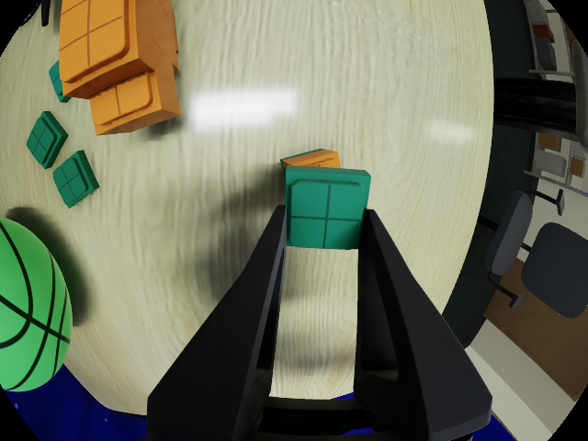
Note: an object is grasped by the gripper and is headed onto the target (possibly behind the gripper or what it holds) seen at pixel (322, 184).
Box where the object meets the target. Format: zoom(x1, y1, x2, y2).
zoom(220, 90, 420, 290)
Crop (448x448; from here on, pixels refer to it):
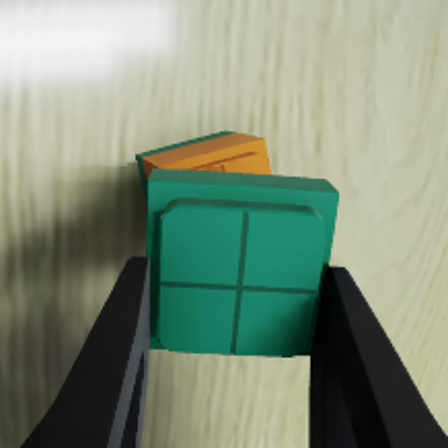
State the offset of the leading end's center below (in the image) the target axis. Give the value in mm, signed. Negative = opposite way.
-1.6
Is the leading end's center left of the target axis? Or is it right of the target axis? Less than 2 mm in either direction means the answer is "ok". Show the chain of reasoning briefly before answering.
Leading end at (234, 255), target at (231, 210)
Gap along the axis ≈ 40.8 mm
Pushed straight on, it lands at (173, 207)
Its miss has a component of 57.5 px left
Scale that way ≈ 3.59 px/mm
Offset = 57.5 / 3.59 = 16.0 mm
=> left
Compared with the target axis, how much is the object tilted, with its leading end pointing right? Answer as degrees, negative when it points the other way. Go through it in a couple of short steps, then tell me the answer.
Leading end at (234, 255)
10 mm back along its center line: (238, 276)
If it were straight, that would be at (256, 272)
The difference has a component of 17.4 px left
At about 5.37 px/mm, that's 17.4 / 5.37 = 3.2 mm
Its back end leans asin(3.2 / 10) = 19° that way, so its leading end points right
=> 19
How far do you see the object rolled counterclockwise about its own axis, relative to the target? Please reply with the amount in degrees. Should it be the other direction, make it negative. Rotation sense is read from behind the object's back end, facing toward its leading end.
-15
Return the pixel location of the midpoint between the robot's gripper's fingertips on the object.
(236, 278)
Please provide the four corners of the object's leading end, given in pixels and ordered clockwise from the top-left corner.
(152, 168), (327, 179), (304, 332), (149, 324)
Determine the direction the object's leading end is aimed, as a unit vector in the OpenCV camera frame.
[0.06, -0.44, 0.90]
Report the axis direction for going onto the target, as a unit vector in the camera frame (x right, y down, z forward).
[-0.27, -0.36, 0.89]
